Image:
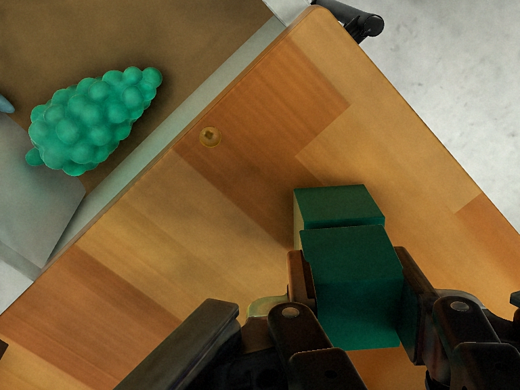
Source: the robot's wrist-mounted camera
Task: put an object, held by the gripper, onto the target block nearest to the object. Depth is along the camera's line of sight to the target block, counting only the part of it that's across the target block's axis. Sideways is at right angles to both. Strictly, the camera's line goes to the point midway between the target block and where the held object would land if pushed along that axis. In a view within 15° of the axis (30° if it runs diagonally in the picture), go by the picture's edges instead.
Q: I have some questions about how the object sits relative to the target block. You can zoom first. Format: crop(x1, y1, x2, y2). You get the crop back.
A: crop(270, 160, 440, 330)
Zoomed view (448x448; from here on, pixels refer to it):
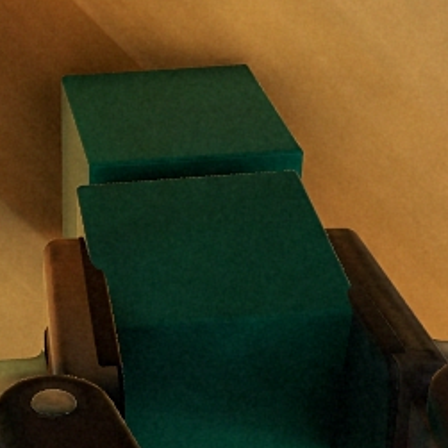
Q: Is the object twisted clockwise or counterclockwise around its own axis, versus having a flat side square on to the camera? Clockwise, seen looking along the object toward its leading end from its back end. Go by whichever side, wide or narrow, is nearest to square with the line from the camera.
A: Clockwise
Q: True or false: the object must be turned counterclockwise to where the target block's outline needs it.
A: False
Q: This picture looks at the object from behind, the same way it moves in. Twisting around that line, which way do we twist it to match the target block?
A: Clockwise.
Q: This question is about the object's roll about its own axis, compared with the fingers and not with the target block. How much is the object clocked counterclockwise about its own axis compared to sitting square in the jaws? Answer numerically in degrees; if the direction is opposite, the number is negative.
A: 2.1
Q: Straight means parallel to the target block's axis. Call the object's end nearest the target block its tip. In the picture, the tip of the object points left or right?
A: right
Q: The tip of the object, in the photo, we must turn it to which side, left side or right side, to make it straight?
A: left
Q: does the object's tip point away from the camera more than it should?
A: no
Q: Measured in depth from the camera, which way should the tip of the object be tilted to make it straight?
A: Away from the camera
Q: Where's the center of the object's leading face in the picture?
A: (183, 264)
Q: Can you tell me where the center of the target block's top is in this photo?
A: (193, 249)
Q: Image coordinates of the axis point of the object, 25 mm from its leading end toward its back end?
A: (222, 391)
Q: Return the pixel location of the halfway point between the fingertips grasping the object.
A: (194, 290)
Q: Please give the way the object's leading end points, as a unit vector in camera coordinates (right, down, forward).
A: [-0.04, -0.49, 0.87]
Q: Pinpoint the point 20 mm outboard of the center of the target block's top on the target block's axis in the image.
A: (229, 334)
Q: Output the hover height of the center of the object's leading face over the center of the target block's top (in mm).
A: 3.6 mm
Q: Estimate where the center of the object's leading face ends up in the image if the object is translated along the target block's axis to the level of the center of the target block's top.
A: (178, 250)
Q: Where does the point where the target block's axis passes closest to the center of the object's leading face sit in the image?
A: (199, 263)
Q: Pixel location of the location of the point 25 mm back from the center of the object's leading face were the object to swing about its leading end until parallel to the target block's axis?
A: (229, 379)
